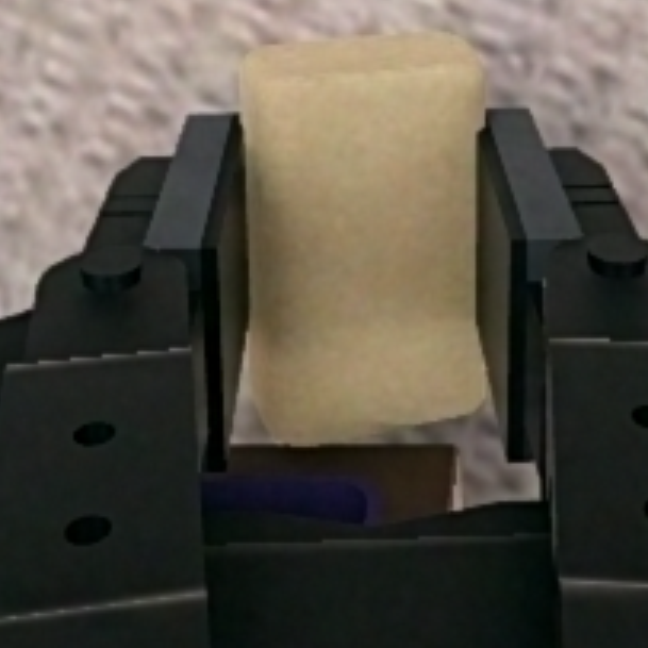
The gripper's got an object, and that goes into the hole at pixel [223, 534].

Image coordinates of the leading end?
[366, 401]
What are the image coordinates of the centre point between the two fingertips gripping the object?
[361, 214]
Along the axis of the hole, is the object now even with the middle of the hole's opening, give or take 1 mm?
yes
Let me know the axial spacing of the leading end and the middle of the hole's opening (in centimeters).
0.08
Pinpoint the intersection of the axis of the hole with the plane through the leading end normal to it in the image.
[222, 526]
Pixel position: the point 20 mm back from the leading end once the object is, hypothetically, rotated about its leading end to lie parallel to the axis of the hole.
[354, 238]
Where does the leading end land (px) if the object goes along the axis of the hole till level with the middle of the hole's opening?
[367, 408]
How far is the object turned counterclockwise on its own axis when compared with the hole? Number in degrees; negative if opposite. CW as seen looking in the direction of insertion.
23.1
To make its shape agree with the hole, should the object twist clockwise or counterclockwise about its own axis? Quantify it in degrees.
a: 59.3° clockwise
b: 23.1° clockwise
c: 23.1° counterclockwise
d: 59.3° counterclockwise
b
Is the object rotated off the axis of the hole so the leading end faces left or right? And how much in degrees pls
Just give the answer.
3.2° left
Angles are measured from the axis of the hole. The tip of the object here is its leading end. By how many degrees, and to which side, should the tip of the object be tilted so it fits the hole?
3.2° to the right
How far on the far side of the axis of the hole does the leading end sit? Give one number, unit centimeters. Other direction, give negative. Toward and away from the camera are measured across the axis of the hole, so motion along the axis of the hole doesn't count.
1.96
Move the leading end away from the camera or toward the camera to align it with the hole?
toward
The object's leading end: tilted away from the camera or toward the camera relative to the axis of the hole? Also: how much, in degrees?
1.6° away
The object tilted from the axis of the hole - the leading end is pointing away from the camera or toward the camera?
away
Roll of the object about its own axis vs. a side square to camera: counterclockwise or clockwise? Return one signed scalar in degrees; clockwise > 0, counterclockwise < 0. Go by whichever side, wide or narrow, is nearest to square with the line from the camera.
-15.6
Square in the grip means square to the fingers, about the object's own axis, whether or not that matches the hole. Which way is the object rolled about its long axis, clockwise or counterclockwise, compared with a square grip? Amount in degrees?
14.9° counterclockwise
